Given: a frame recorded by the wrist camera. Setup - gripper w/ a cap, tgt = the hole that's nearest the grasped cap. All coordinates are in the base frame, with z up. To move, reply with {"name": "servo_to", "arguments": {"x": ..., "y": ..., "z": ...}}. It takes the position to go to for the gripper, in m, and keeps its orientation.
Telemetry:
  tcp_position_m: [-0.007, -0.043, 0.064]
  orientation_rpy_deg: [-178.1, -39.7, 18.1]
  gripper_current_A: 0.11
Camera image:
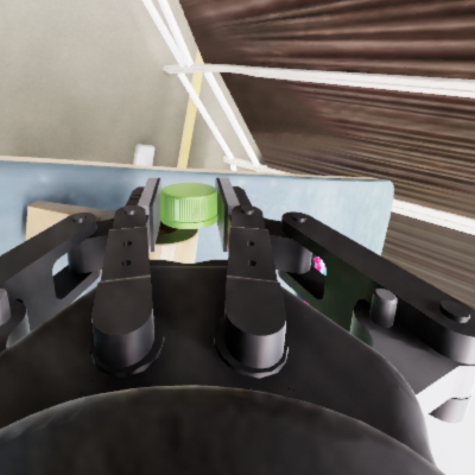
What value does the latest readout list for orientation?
[-178.1, -39.7, 18.1]
